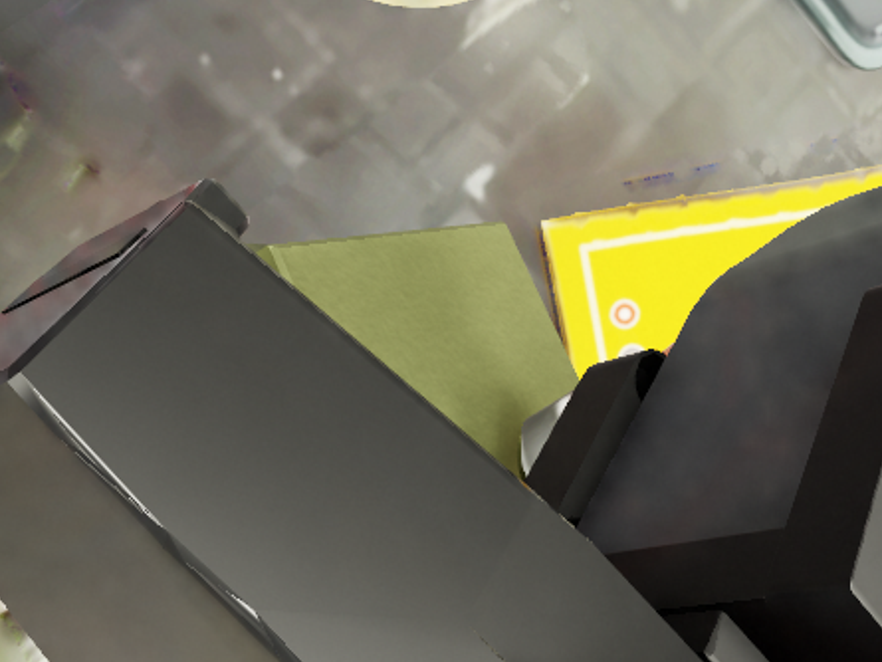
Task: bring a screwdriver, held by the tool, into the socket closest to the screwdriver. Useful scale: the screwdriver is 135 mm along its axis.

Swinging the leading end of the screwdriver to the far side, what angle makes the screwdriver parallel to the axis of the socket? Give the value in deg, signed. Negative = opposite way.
10.9
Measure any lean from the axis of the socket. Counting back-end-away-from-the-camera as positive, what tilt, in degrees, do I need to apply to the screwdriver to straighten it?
-10.9 degrees
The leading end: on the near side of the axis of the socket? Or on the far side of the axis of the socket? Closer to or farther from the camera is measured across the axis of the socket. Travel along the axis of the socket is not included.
near side
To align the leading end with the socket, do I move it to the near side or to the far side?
far side
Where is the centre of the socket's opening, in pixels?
[553, 476]
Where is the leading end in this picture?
[538, 474]
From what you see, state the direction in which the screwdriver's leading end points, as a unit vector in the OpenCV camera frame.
[-0.84, 0.53, 0.14]
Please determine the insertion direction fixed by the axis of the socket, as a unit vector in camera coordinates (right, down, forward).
[-0.81, 0.48, 0.33]
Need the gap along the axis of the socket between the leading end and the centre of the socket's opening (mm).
2.1 mm
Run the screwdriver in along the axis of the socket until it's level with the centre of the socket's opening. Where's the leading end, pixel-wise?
[526, 480]
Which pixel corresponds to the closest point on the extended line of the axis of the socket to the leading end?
[563, 471]
